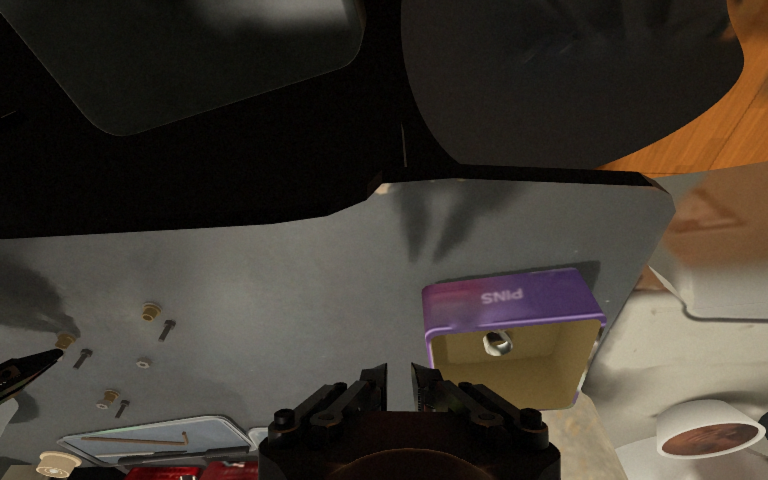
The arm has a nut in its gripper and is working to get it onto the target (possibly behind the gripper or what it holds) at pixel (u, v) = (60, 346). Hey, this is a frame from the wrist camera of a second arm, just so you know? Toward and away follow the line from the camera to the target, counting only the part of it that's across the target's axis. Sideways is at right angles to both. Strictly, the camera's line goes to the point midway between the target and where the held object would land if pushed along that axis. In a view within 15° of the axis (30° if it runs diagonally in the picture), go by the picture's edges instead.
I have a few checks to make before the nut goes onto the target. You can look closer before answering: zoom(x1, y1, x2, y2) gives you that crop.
zoom(0, 300, 100, 400)
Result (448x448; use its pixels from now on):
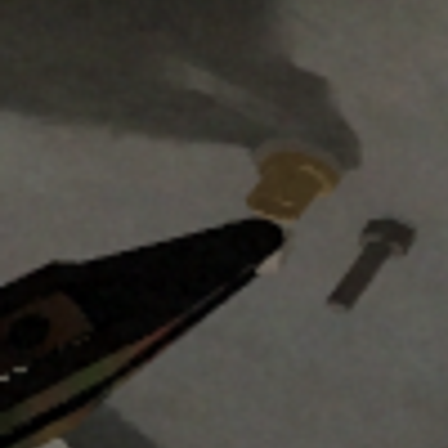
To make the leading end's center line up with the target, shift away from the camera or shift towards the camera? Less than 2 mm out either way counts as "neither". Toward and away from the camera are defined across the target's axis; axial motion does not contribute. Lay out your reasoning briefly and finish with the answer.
Leading end at [261, 234], target at [272, 208]
Gap along the axis ≈ 7.7 mm
Pushed straight on, it lands at [287, 201]
Its miss has a component of 12.2 px towards the camera
Scale that way ≈ 2.56 px/mm
Offset = 12.2 / 2.56 = 4.8 mm
Final answer: Away
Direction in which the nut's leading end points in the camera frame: [-0.08, -0.63, 0.77]
